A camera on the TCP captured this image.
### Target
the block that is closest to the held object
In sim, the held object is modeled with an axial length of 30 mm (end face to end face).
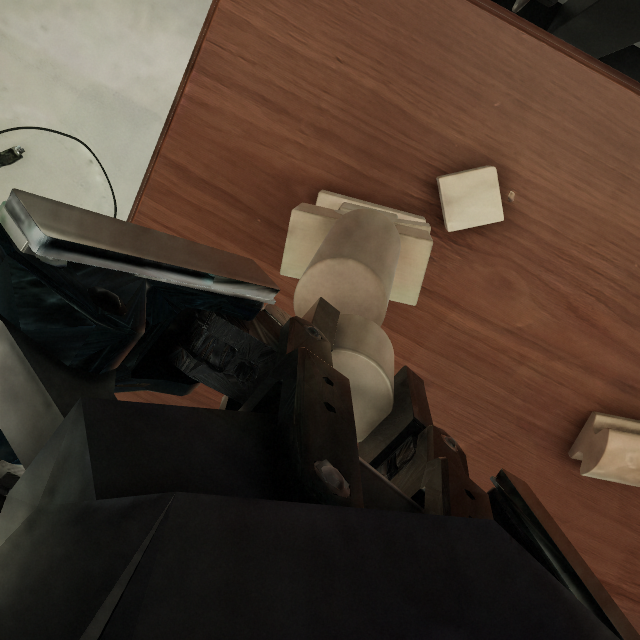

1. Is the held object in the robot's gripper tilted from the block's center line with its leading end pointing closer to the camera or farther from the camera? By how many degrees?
closer, 2°
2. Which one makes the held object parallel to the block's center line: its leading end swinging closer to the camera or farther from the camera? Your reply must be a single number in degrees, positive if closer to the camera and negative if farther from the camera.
-2
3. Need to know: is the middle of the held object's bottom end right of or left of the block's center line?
right
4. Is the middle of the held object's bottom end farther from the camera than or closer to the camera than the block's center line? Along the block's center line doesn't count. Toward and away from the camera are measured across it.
farther
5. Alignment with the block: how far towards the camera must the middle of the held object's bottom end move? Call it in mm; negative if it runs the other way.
+12.0
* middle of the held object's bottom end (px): [348, 356]
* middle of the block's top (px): [339, 304]
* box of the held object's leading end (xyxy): [303, 313, 394, 397]
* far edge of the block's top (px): [329, 347]
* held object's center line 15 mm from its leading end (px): [344, 375]
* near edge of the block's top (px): [350, 258]
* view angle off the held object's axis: 23°
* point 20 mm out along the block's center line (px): [334, 322]
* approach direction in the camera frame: [0.11, -0.29, 0.95]
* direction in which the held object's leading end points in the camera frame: [0.12, -0.32, 0.94]
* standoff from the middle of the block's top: 13.8 mm
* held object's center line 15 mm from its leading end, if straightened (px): [344, 374]
